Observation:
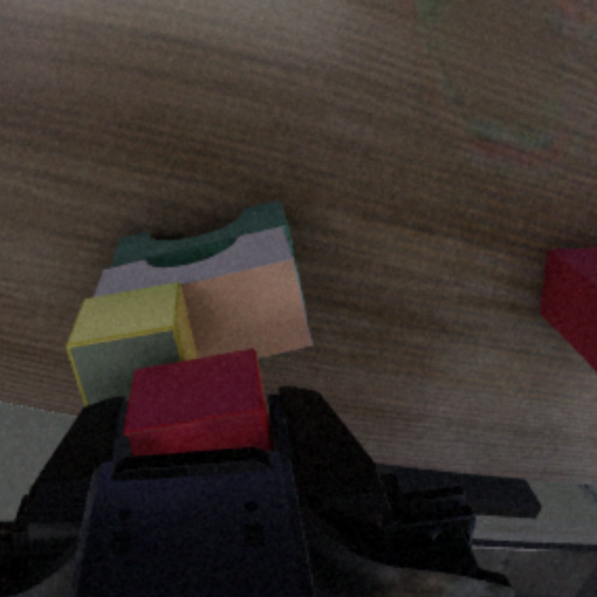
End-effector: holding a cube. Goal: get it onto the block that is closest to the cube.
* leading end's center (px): [205, 406]
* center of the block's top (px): [133, 386]
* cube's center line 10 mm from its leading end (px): [205, 427]
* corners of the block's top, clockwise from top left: [63, 345], [177, 325], [200, 424], [95, 440]
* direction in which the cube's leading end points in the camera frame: [-0.05, -0.36, 0.93]
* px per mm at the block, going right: 3.8
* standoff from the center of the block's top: 5.2 mm
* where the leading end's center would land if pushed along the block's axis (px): [205, 395]
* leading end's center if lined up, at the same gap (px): [131, 396]

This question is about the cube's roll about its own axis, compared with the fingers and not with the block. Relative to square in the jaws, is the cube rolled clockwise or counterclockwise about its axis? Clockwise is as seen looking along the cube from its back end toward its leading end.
counterclockwise

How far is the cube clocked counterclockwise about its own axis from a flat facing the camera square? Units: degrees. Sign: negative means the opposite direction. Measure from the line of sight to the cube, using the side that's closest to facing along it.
+11

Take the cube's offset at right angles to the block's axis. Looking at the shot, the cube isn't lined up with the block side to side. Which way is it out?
Right

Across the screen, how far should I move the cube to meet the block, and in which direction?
18.8 mm to the left

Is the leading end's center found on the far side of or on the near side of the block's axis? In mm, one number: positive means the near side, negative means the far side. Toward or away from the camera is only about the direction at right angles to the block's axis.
-1.0

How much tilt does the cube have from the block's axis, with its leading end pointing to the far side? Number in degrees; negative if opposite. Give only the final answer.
+2

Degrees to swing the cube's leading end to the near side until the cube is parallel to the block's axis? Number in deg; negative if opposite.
+2
